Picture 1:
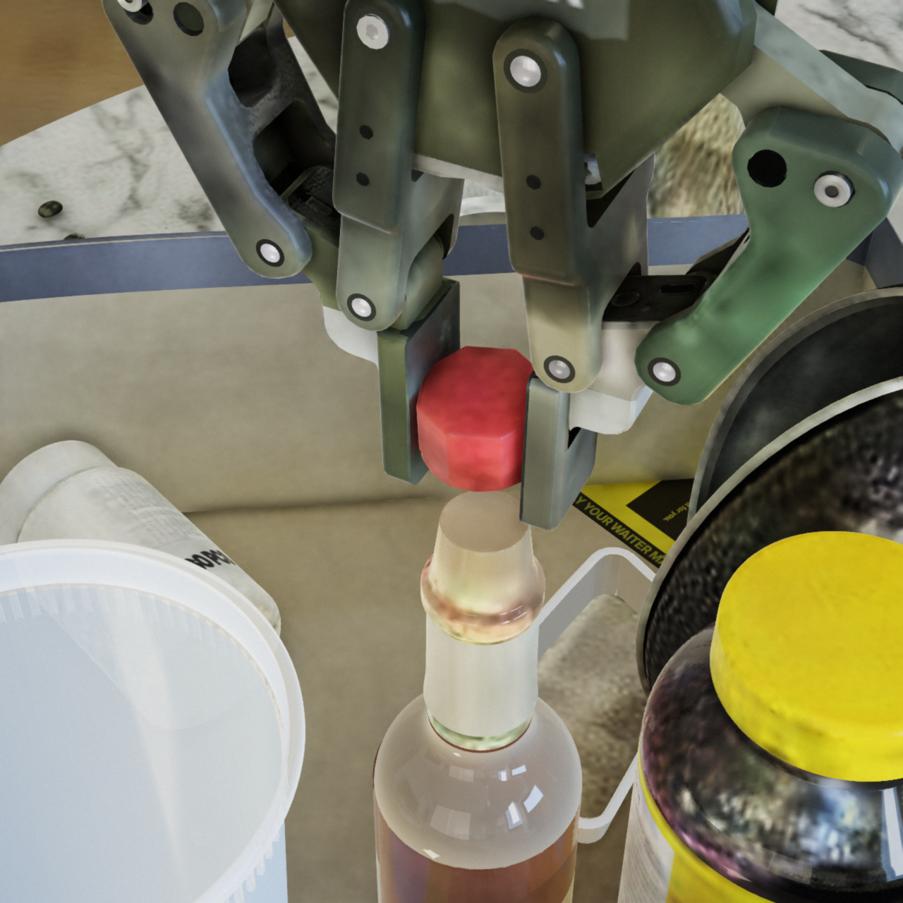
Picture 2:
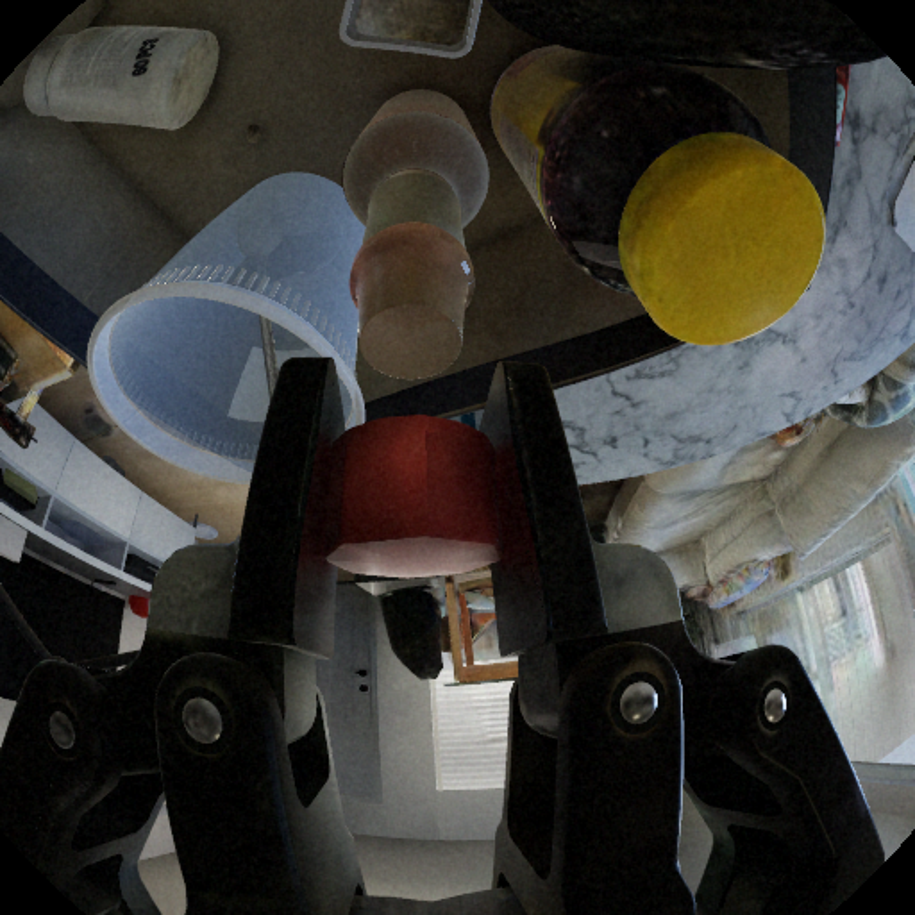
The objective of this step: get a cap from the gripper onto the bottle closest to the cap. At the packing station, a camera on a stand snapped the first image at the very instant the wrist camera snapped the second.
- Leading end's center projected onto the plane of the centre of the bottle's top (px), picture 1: [482, 526]
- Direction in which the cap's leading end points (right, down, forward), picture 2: [-0.06, -0.89, 0.45]
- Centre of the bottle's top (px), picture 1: [484, 520]
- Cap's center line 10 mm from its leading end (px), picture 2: [412, 528]
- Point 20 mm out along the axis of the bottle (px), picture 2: [409, 438]

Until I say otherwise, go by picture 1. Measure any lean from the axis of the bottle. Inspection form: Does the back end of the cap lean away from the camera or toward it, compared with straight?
The back end leans 5° toward the camera.

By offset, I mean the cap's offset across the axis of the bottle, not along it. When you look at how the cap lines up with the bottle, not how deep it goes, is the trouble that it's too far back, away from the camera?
No

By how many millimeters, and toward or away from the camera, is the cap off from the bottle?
2 mm toward the camera.
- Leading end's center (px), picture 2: [411, 461]
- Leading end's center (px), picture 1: [484, 443]
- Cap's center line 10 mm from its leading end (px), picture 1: [483, 407]
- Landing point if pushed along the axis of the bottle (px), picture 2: [412, 352]

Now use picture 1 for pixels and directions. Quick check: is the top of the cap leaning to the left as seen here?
Yes.

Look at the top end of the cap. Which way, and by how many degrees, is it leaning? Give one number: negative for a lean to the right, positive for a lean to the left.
+2°
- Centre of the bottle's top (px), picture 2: [410, 345]
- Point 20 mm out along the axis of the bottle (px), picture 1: [486, 447]
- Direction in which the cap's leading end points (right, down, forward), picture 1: [0.03, 0.67, 0.74]
